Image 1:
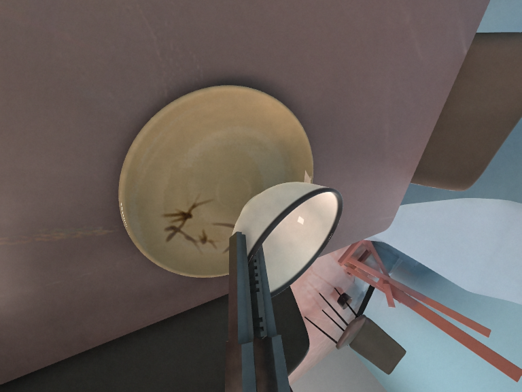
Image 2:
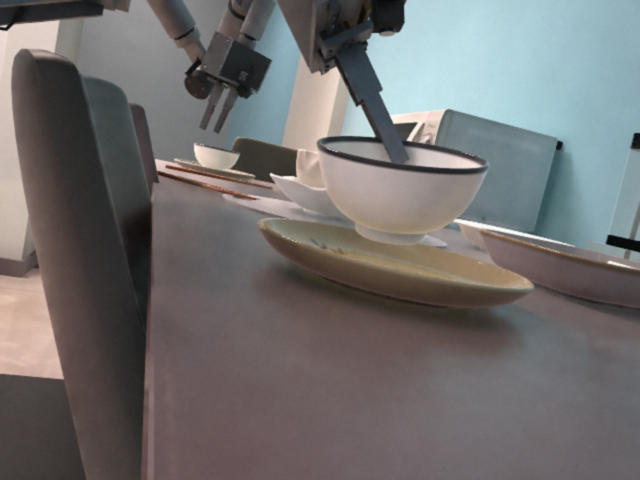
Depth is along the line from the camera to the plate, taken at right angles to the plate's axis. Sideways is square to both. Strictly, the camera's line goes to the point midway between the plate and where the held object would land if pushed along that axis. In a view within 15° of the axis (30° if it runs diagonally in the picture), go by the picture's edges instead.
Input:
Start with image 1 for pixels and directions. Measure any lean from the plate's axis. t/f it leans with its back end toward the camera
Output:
false
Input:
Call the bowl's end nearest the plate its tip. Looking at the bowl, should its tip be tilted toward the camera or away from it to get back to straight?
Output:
away
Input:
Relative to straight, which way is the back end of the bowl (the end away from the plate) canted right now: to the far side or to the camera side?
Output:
Far side
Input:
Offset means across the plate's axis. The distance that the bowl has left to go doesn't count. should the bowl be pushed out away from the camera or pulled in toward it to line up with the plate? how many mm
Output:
pulled in toward the camera, 19 mm
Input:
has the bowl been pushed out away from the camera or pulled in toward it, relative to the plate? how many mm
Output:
pushed out away from the camera, 19 mm
